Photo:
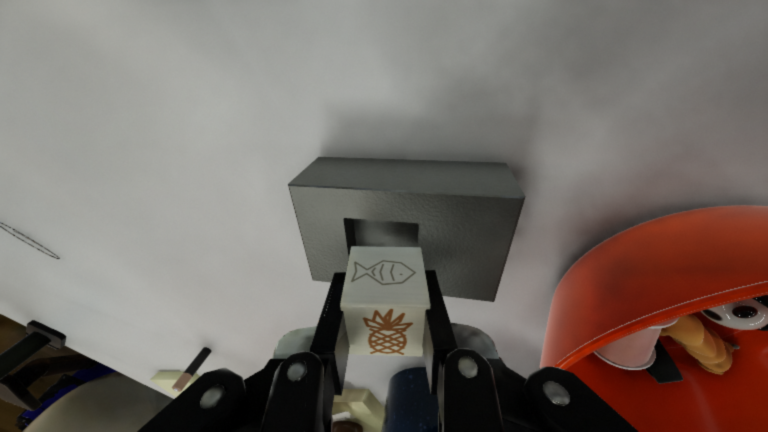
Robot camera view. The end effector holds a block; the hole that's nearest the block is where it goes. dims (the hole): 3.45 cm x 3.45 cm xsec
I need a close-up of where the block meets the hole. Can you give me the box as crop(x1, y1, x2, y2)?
crop(280, 160, 490, 370)
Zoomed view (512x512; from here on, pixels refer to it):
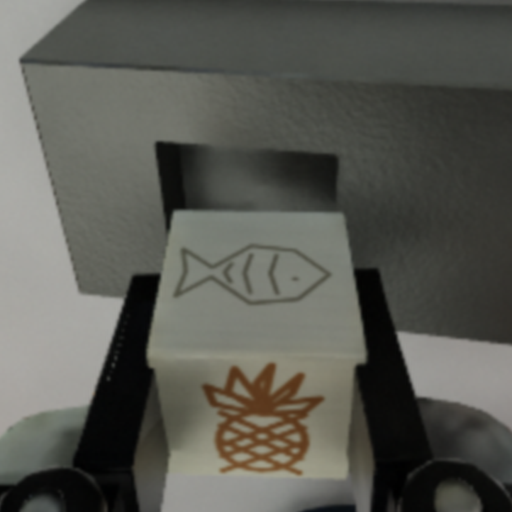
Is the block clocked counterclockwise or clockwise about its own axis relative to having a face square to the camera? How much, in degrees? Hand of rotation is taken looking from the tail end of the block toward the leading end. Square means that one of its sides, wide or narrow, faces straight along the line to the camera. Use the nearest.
Clockwise, 0.3°
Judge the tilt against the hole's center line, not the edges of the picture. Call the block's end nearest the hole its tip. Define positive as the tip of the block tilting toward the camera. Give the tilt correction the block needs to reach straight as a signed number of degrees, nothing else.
2.5
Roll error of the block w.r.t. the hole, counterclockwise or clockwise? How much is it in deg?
Clockwise, 2.4°
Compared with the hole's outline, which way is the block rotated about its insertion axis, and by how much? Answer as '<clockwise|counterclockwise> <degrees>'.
clockwise 2.4
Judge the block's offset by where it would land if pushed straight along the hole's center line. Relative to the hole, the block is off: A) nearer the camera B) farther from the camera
B
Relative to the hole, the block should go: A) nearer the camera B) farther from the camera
A
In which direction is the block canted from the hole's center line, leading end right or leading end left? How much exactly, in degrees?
Left, 9.4°
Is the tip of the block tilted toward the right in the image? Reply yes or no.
no
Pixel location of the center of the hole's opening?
(247, 220)
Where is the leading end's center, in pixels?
(257, 272)
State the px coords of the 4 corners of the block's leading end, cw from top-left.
(171, 208), (345, 210), (332, 328), (181, 326)
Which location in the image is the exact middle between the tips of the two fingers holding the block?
(256, 311)
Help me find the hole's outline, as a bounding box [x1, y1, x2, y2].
[153, 140, 338, 291]
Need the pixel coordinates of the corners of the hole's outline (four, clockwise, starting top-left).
(153, 140), (338, 154), (332, 291), (172, 273)
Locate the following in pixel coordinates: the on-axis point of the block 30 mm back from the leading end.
(256, 418)
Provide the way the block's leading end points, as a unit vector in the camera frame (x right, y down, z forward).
[0.01, -0.54, 0.84]
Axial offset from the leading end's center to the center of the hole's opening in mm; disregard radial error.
9.4 mm
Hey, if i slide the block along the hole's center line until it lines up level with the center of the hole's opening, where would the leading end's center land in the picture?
(265, 238)
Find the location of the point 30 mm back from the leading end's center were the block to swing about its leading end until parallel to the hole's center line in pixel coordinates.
(222, 416)
